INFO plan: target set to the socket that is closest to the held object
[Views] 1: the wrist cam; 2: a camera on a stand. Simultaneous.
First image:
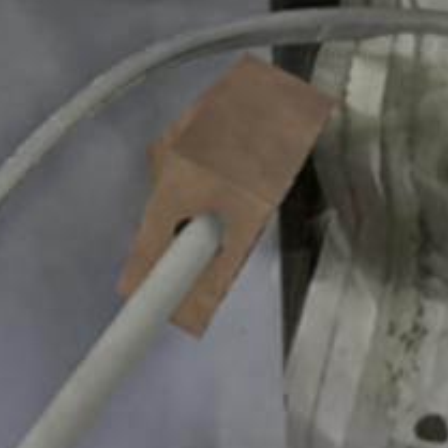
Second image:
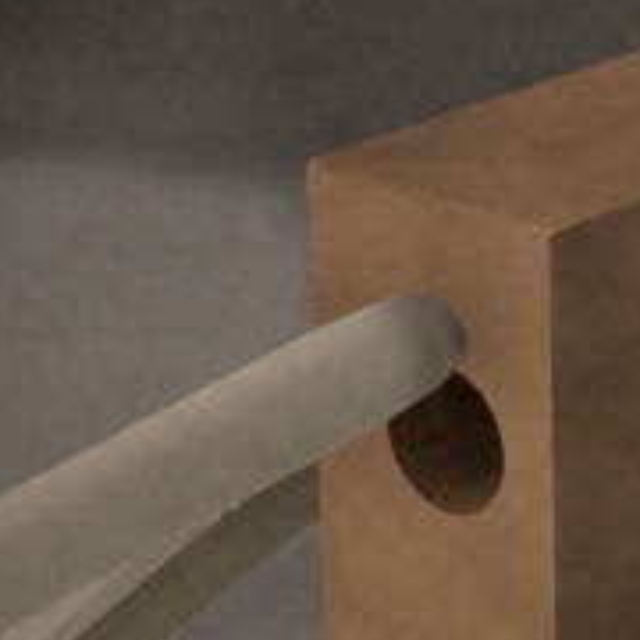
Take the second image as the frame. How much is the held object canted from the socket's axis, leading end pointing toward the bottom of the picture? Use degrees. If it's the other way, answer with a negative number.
-6
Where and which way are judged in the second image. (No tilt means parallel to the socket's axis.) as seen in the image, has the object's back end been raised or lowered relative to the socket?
it's been lowered.
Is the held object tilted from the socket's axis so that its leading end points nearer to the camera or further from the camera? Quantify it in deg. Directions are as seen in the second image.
Nearer, 7°
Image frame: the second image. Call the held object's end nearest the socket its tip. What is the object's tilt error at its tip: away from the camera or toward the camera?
The tip is off by 7° toward the camera.
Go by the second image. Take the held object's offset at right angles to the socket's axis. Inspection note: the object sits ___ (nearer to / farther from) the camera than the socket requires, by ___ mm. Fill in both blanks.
Nearer to, 5.5 mm
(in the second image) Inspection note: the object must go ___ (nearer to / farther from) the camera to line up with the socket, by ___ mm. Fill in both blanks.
Farther from, 5.5 mm
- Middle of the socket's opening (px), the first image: (198, 239)
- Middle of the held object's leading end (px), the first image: (217, 216)
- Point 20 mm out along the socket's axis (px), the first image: (152, 307)
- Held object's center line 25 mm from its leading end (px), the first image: (146, 312)
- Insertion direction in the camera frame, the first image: [0.48, -0.65, 0.59]
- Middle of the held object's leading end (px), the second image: (450, 321)
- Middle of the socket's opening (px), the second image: (445, 439)
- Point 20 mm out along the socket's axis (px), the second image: (220, 531)
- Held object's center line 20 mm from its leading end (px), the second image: (215, 448)
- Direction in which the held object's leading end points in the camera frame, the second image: [0.64, -0.41, 0.65]
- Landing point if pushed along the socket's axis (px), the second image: (458, 318)
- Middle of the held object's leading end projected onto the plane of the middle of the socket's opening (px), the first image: (218, 214)
